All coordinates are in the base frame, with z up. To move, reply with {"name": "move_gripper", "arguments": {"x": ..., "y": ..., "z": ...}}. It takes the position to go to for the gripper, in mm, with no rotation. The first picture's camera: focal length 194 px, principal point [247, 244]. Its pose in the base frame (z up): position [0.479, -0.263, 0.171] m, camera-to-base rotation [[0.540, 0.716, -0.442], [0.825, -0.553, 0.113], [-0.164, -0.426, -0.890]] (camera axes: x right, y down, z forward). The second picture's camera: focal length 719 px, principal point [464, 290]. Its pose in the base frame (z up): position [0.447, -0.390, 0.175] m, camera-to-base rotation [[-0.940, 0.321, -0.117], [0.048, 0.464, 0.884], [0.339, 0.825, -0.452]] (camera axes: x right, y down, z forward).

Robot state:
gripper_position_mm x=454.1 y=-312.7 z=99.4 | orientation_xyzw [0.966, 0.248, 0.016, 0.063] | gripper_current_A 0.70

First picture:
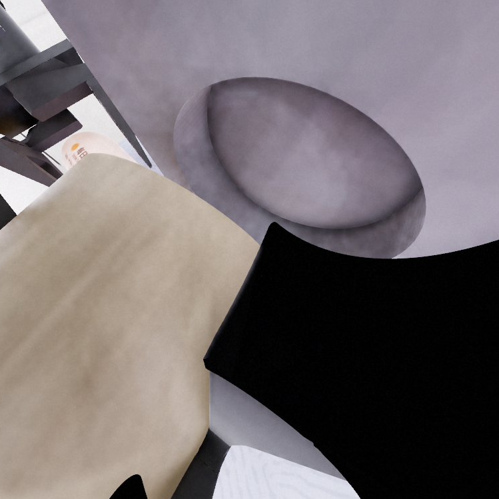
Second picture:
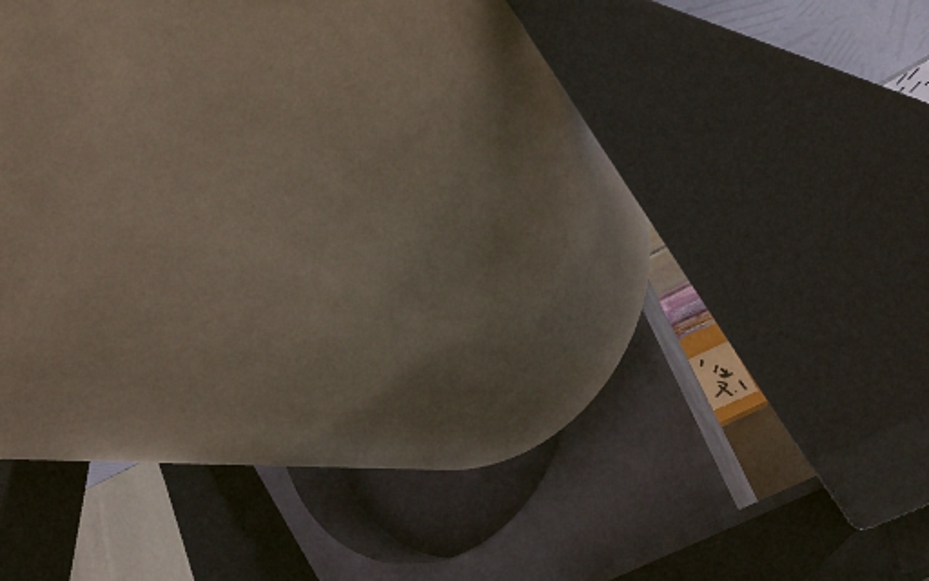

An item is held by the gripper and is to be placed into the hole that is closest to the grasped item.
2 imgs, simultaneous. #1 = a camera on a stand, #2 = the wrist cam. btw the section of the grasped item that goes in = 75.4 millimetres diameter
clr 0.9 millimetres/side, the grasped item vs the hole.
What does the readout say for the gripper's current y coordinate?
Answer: -312.7
